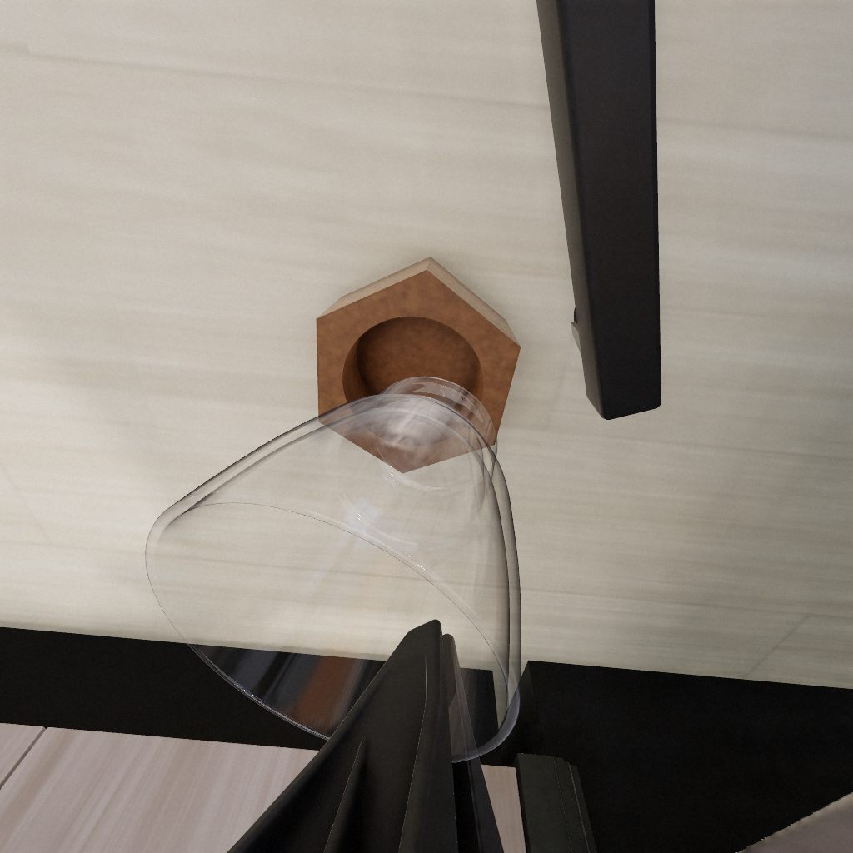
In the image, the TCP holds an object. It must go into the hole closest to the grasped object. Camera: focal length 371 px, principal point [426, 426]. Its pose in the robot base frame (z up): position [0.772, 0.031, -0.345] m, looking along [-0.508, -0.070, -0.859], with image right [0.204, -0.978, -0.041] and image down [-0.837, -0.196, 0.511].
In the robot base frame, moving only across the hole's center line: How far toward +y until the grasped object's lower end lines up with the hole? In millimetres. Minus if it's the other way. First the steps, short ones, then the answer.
Move to the right ≈ -12.2 mm, along [0.10, -0.99, 0.00]
Move away from the viewer ≈ -4.8 mm, along [-0.99, -0.10, 0.00]
y: -12.2 × -0.99 + -4.8 × -0.1 = 12.6 mm
So: +12.6
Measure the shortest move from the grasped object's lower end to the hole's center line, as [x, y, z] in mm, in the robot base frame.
[3.6, 12.6, 0.0]
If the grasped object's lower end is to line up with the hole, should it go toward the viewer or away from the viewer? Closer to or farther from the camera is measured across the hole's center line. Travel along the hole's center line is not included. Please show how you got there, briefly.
Leading end at [431, 437], hole at [412, 387]
Gap along the axis ≈ 41.4 mm
Pushed straight in, it lands at [433, 397]
Its miss has a component of 7.8 px away from the viewer
Scale that way ≈ 1.61 px/mm
Offset = 7.8 / 1.61 = 4.8 mm
So: toward
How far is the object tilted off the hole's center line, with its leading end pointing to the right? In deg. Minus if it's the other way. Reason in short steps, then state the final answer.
Leading end at [431, 437]
50 mm back along its center line: [394, 506]
If it were straight, that would be at [427, 512]
The difference has a component of 32.9 px to the left
At about 2.83 px/mm, that's 32.9 / 2.83 = 11.6 mm
Its rear end leans asin(11.6 / 50) = 13° that way, so its leading end points to the right
So: +13
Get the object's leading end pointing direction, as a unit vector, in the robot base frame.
[0.02, -0.23, -0.97]
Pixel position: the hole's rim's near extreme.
[419, 316]
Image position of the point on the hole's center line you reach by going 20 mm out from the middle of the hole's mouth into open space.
[409, 404]
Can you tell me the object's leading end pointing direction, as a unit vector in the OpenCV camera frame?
[0.27, -0.47, 0.84]
